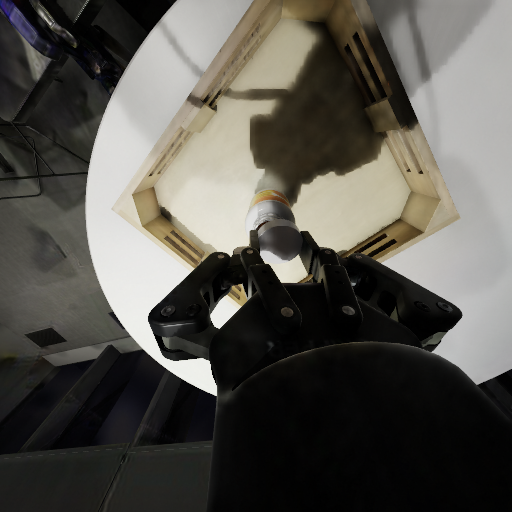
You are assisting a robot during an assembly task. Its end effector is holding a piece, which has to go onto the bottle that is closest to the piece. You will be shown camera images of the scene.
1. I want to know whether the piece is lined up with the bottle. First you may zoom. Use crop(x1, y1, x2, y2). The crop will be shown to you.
crop(230, 180, 330, 280)
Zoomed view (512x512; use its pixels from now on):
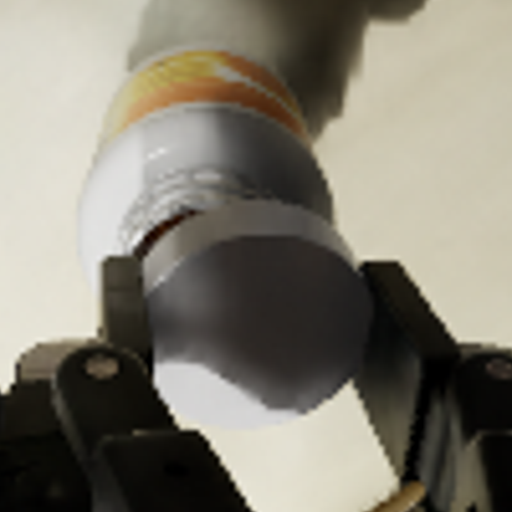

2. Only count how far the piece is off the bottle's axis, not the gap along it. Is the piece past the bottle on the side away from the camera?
No

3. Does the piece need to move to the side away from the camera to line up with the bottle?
Yes

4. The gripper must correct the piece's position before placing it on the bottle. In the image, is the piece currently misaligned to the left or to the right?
To the right

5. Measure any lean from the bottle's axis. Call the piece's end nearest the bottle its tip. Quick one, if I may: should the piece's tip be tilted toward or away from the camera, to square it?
Away

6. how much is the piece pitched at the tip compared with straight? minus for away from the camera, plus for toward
+9.0°

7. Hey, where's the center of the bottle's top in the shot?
x=206, y=287

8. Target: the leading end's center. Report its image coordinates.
x=245, y=303

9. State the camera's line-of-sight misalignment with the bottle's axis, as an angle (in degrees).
24.0

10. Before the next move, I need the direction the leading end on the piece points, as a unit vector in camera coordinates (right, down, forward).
[-0.04, -0.62, 0.78]

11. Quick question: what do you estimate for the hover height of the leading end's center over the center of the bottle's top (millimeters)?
17

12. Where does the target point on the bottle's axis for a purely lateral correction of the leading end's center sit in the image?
x=207, y=325

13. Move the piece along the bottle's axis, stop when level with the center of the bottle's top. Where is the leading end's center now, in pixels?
x=241, y=266

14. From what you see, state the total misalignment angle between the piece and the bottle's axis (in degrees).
10.0
